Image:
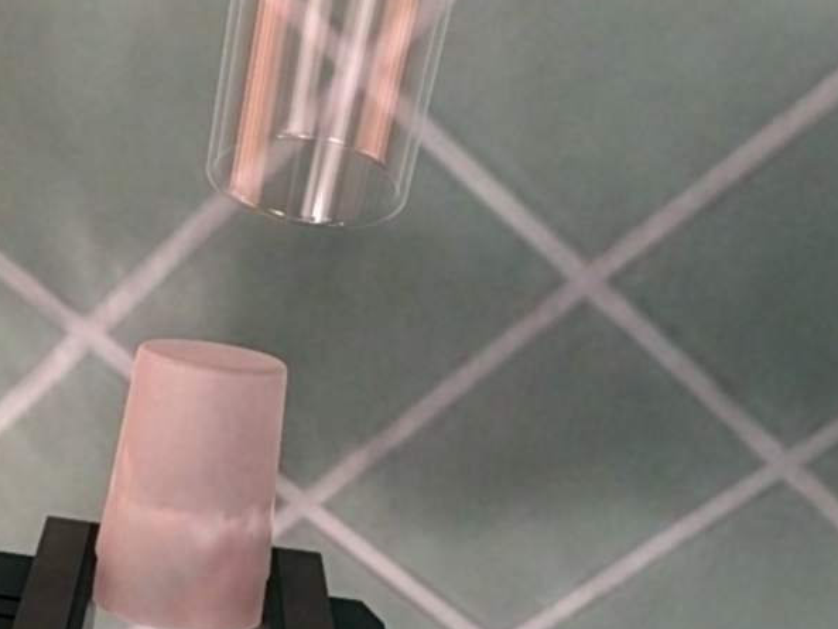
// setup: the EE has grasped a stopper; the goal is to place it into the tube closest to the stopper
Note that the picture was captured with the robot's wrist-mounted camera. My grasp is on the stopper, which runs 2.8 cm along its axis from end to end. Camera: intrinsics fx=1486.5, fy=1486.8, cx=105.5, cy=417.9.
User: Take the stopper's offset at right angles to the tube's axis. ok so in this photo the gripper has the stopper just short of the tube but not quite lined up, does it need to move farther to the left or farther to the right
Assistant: farther to the right

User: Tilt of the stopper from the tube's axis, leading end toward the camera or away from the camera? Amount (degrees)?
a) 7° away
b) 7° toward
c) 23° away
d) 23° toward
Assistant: c

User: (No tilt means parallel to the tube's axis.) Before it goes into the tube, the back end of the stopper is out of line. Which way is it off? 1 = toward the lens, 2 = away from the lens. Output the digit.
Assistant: 1

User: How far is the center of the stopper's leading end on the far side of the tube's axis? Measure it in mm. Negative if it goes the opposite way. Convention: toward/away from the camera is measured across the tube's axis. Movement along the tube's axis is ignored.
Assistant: -3

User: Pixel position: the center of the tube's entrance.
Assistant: (305, 181)

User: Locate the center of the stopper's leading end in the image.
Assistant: (213, 353)

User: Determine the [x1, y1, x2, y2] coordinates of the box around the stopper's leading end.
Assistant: [138, 337, 288, 370]

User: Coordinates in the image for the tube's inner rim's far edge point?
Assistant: (310, 143)

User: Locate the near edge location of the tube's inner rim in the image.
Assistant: (300, 223)

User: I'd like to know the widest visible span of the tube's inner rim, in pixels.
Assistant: 185

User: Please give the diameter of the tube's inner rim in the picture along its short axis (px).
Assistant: 80

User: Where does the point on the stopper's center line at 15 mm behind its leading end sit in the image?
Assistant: (192, 489)

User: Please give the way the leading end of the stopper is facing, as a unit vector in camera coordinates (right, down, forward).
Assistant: [0.13, -0.97, -0.21]

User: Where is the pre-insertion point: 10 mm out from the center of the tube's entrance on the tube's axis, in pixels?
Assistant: (289, 269)

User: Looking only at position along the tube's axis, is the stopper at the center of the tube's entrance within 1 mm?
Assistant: no

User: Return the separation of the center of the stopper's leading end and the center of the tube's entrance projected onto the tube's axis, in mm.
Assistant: 20

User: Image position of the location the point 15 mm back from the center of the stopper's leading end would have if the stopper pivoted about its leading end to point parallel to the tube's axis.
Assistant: (195, 465)

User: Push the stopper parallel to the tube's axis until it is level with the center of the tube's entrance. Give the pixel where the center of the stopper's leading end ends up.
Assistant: (240, 182)

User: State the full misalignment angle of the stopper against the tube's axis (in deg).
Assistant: 23
